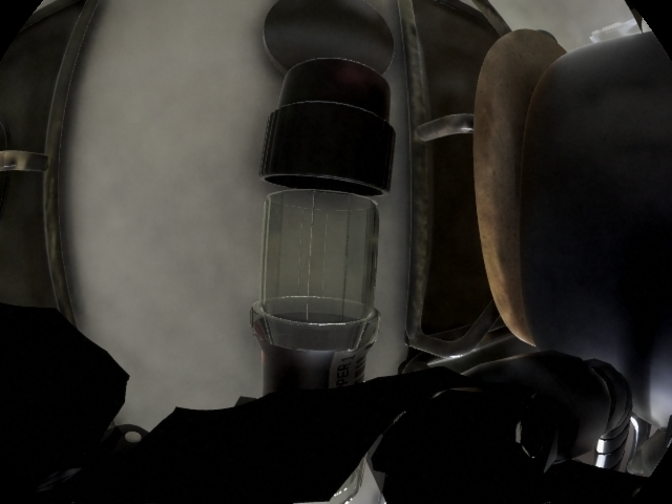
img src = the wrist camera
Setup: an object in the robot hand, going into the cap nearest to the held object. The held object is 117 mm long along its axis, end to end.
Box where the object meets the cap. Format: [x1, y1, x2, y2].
[170, 110, 480, 420]
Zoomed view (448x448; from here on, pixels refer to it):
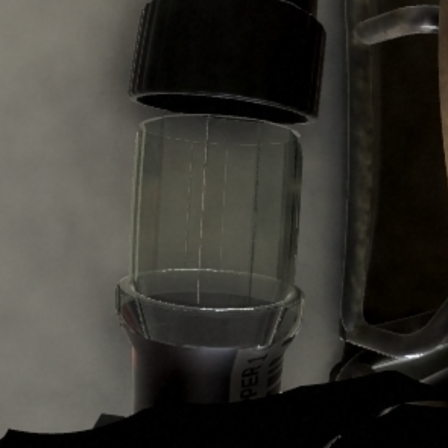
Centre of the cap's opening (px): [222, 110]
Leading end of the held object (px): [219, 131]
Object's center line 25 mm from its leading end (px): [213, 242]
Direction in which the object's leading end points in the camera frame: [0.06, -1.00, -0.01]
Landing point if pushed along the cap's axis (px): [222, 109]

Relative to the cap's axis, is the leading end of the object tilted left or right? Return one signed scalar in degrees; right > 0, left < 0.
-3

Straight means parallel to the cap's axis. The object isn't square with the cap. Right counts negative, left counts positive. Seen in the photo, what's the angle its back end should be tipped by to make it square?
3°

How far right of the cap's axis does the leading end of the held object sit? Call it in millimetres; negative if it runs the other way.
0.1

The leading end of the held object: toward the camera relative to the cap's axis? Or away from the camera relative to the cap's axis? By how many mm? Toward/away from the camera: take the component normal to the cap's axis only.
Can't tell exactly from this view: somewhere between 10.0 mm toward and 3.0 mm away. A closer look or another angle would help.

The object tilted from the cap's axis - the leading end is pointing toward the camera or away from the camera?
Away
